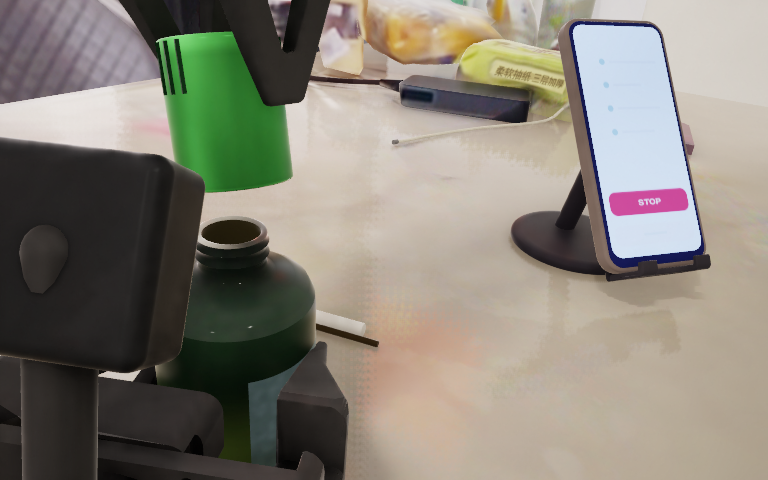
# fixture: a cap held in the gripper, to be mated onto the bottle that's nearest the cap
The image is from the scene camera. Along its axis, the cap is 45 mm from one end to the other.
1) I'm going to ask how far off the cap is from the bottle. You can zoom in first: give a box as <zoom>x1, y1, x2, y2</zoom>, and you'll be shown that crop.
<zoom>30, 0, 410, 380</zoom>
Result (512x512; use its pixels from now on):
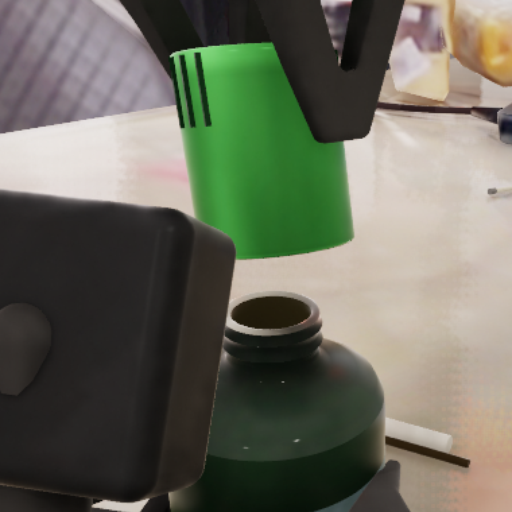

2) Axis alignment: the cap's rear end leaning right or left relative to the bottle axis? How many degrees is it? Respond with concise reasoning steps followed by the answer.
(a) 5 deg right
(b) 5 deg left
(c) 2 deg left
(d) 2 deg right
Leading end at (279, 245)
30 mm back along its center line: (261, 118)
If it were straight, that would be at (273, 122)
The difference has a component of 12.0 px left
At about 4.49 px/mm, that's 12.0 / 4.49 = 2.7 mm
Its rear end leans asin(2.7 / 30) = 5° that way, so its leading end points right
Final answer: b

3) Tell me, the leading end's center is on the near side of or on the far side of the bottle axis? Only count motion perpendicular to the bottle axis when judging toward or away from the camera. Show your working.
Leading end at (279, 245), bottle at (271, 309)
Gap along the axis ≈ 21.1 mm
Pushed straight on, it lands at (282, 322)
Its miss has a component of 13.6 px to the near side
Scale that way ≈ 1.75 px/mm
Offset = 13.6 / 1.75 = 7.8 mm
Final answer: Near side

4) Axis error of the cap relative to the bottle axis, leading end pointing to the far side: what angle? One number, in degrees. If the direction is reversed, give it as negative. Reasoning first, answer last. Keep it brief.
If it were straight, the cap would be seen about 68° from end-on
It's seen about 82° from end-on
Its rear end leans 82 - 68 = 14° to the far side, so its leading end points to the near side
Final answer: -14
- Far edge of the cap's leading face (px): (279, 235)
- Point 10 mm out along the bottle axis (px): (269, 274)
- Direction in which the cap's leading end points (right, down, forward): [0.07, 0.96, 0.26]
